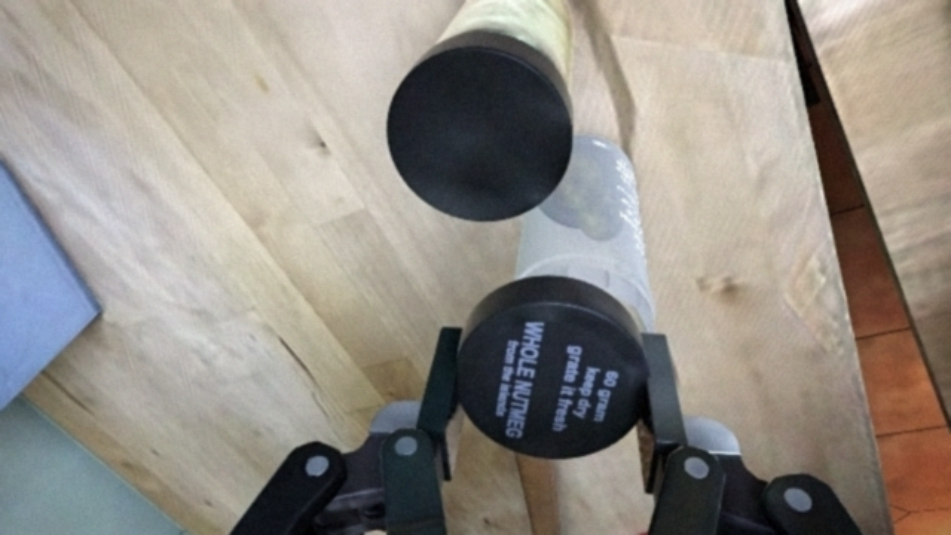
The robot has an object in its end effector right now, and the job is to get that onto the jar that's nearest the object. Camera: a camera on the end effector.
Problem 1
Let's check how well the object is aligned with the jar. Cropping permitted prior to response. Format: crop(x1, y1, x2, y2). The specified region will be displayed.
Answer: crop(390, 160, 710, 480)
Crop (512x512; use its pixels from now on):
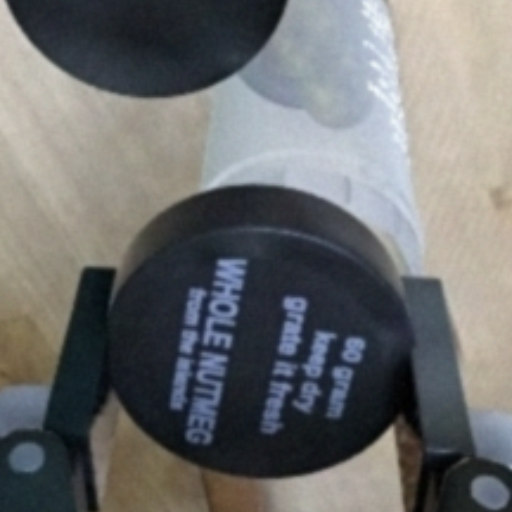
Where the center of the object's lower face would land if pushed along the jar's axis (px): [262, 242]
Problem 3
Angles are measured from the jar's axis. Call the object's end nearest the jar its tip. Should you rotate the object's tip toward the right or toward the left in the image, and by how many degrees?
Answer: Toward the right, 3.1°
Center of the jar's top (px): [301, 286]
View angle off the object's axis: 35.2°
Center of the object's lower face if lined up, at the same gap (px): [299, 359]
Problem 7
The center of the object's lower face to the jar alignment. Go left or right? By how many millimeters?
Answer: 8 mm right
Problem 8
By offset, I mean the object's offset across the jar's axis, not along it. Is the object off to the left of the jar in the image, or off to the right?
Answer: It's off to the left.
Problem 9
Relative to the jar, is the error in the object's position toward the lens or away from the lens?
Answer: Toward the lens
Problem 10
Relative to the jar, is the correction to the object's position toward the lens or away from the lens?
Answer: Away from the lens
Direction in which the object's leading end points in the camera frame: [0.11, -0.45, 0.89]
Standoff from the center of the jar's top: 19 mm
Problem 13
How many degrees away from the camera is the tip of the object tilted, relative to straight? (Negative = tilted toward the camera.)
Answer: 9.2°
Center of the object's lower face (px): [256, 313]
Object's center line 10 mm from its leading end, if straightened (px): [252, 356]
